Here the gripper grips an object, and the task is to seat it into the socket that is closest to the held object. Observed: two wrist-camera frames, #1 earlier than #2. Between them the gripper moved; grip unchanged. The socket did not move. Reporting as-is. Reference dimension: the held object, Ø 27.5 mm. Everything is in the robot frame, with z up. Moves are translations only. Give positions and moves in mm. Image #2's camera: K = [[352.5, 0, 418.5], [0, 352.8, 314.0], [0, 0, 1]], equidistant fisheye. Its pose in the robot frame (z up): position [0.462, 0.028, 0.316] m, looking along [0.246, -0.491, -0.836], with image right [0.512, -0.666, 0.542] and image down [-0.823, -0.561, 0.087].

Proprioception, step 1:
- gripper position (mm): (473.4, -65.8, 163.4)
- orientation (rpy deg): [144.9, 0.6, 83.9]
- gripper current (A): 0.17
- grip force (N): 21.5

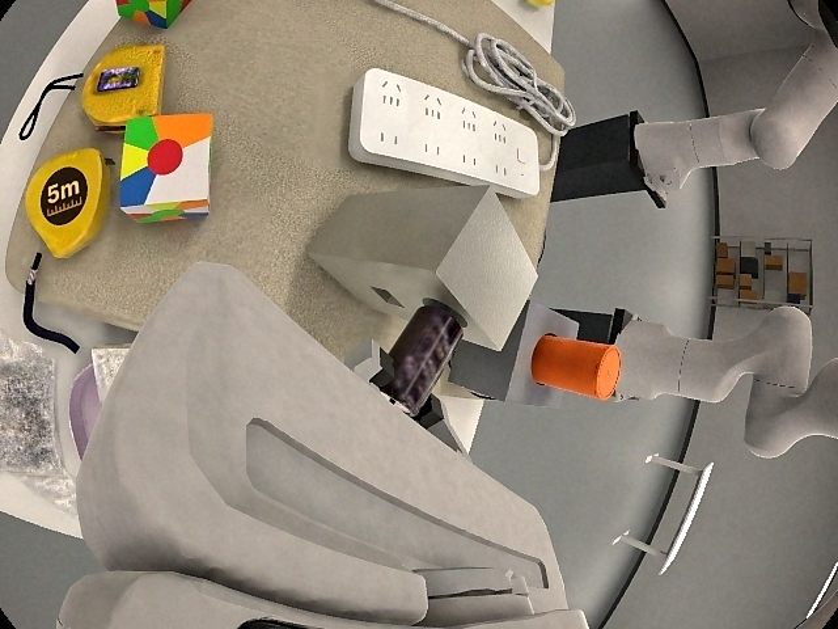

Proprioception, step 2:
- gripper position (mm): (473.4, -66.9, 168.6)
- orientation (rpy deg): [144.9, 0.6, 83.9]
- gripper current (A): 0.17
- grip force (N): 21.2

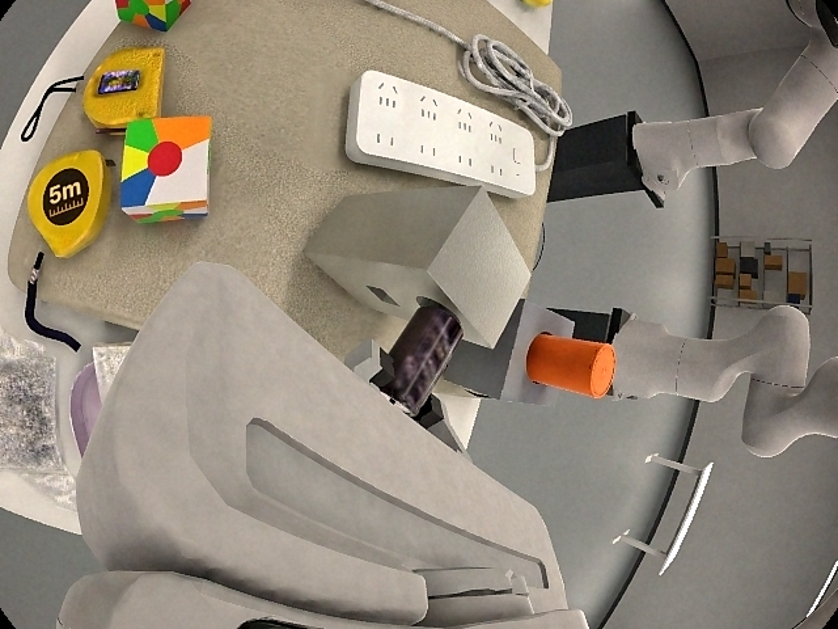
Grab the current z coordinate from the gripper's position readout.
168.6 mm

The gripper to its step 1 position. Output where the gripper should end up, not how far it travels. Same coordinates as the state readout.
(473.4, -65.8, 163.4)
